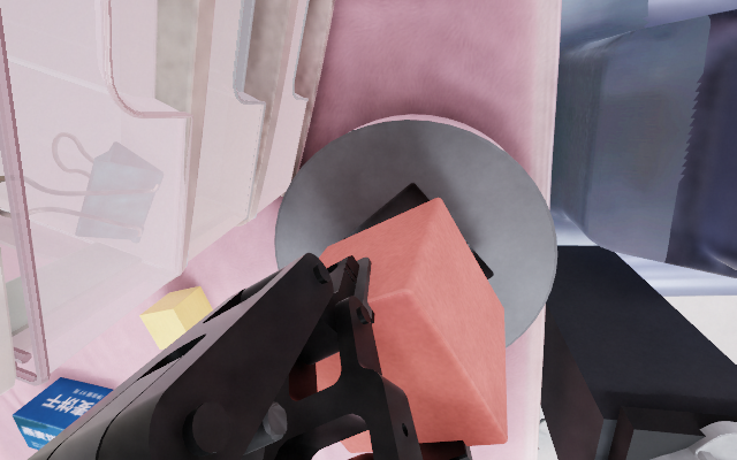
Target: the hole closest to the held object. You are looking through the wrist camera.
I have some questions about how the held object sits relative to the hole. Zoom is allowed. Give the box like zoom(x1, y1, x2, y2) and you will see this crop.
zoom(240, 30, 650, 440)
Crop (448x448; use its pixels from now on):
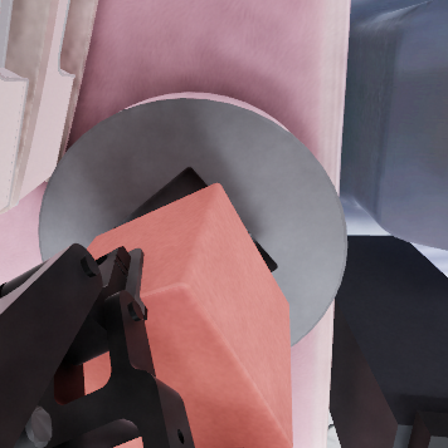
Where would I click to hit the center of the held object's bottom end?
[187, 269]
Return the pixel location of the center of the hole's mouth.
[181, 256]
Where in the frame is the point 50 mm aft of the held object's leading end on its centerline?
[161, 346]
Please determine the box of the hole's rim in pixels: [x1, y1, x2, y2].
[90, 164, 279, 333]
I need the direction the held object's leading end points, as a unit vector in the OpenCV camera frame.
[0.30, -0.47, 0.83]
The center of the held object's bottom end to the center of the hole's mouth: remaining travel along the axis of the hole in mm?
30 mm
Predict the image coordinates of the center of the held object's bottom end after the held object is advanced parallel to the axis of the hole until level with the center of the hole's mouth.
[191, 242]
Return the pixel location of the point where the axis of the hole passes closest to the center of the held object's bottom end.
[176, 285]
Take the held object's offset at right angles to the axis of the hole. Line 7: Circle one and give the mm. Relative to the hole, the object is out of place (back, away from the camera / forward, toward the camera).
Forward, toward the camera, 10 mm
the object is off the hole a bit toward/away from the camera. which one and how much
toward, 10 mm
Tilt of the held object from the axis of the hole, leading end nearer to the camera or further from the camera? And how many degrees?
Nearer, 8°
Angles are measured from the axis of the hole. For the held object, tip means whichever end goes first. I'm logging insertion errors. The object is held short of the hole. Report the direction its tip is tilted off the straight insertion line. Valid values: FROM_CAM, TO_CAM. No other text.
TO_CAM
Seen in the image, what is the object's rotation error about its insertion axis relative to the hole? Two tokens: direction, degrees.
clockwise 11
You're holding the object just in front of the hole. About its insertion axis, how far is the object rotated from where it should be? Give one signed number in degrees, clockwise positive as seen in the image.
+11°
